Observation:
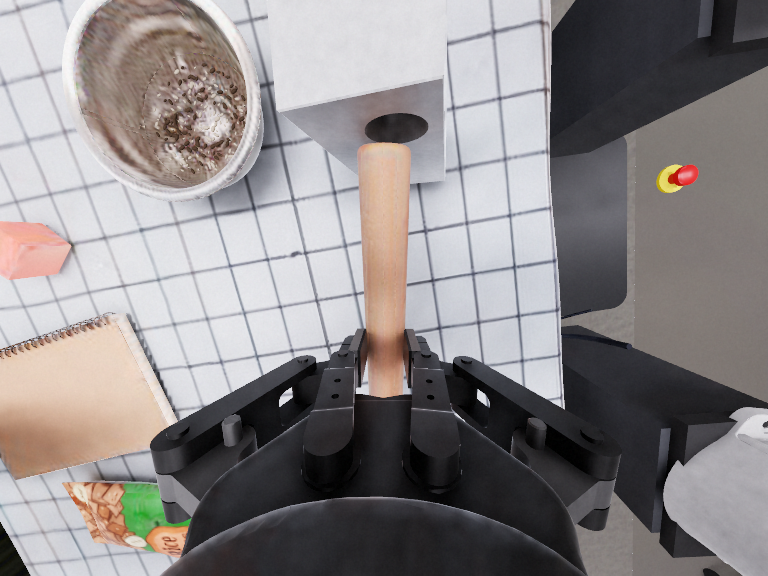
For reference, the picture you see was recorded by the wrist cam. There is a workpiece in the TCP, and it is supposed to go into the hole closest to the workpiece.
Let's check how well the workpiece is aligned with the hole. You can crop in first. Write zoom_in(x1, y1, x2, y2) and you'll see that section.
zoom_in(220, 60, 520, 360)
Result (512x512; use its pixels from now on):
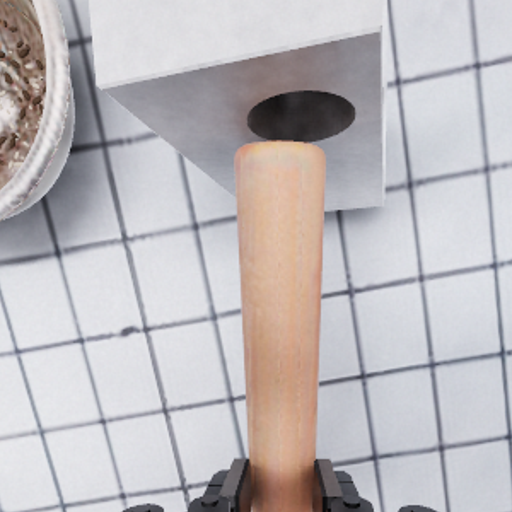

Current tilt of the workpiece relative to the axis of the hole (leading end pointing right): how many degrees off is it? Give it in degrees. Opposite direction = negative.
1.1

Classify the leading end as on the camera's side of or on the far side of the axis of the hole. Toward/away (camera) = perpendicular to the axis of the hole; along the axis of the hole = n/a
far side

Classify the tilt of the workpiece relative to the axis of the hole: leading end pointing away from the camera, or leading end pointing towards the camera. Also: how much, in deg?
13.3 degrees towards

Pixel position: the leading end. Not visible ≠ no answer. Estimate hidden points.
(279, 146)

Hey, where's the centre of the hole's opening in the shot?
(300, 120)

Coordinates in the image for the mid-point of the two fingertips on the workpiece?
(281, 487)

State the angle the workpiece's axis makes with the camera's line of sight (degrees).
81.1

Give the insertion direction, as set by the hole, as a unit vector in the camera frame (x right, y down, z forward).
[-0.02, -0.98, -0.17]

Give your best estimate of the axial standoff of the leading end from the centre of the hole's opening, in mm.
4.5

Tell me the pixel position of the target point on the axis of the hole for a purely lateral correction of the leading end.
(300, 138)

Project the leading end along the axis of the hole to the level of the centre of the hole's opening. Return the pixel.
(279, 129)
